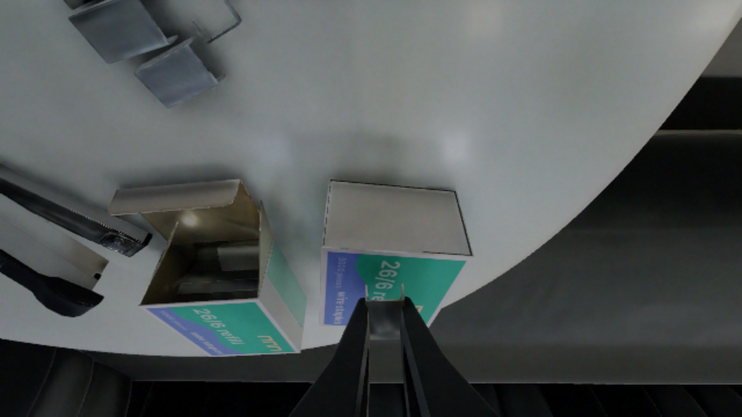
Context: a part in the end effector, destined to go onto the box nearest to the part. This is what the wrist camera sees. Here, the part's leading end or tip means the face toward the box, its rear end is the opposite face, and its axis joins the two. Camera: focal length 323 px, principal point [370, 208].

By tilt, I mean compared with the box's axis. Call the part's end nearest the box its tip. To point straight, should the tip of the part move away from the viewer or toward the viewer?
toward

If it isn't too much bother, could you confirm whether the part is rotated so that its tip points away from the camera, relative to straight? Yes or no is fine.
Yes

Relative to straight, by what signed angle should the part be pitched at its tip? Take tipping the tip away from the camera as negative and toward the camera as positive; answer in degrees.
+2°

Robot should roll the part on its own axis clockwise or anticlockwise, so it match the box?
clockwise

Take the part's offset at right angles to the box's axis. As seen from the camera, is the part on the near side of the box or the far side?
near

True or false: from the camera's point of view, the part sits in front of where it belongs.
True
